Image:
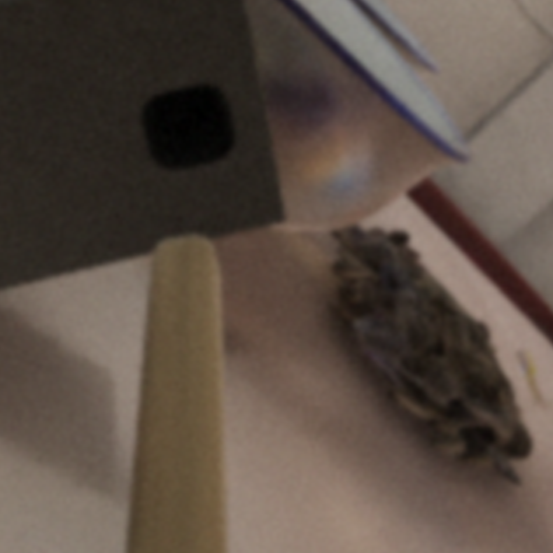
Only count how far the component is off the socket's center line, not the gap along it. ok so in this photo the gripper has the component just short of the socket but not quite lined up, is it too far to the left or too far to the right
too far to the left
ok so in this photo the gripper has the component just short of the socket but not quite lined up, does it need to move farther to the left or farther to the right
farther to the right
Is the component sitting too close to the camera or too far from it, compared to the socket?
Too close
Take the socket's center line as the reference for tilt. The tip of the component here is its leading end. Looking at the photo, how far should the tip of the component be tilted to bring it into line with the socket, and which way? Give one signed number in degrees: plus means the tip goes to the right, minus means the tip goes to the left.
-6.0°
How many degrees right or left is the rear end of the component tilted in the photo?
6.0° left.
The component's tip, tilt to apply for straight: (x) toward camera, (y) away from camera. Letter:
x
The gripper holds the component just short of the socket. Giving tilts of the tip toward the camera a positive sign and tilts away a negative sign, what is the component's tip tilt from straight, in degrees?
-9.9°
